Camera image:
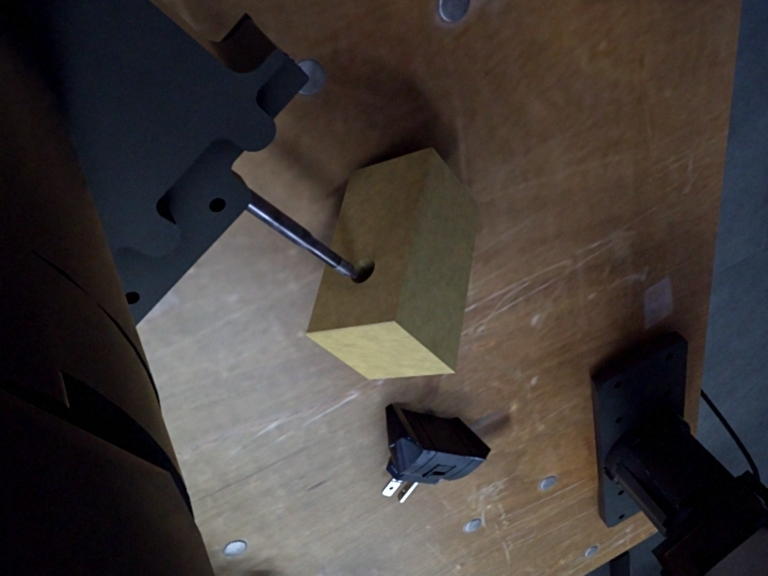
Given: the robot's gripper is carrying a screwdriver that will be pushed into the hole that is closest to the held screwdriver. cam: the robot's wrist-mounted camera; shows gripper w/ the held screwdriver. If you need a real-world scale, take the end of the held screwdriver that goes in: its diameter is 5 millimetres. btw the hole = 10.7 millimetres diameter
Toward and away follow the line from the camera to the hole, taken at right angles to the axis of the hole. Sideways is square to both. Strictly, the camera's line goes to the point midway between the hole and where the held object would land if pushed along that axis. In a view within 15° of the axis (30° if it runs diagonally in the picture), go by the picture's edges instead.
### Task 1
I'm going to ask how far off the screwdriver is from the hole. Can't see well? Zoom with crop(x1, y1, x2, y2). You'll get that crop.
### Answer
crop(270, 210, 380, 320)
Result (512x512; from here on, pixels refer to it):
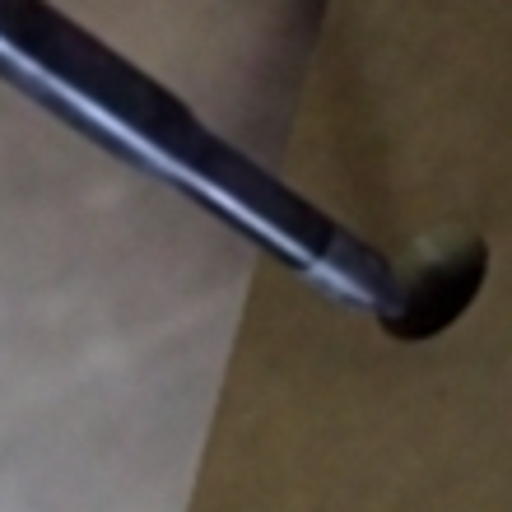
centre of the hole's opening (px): (431, 282)
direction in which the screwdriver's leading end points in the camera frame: [0.60, 0.43, 0.68]

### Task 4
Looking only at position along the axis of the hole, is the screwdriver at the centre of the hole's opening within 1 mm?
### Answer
yes
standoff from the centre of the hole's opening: 0.8 mm
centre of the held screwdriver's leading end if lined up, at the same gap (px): (425, 277)
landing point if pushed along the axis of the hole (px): (407, 312)

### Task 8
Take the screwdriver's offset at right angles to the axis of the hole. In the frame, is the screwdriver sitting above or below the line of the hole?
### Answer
Below

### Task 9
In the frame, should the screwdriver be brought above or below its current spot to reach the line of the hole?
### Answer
Above
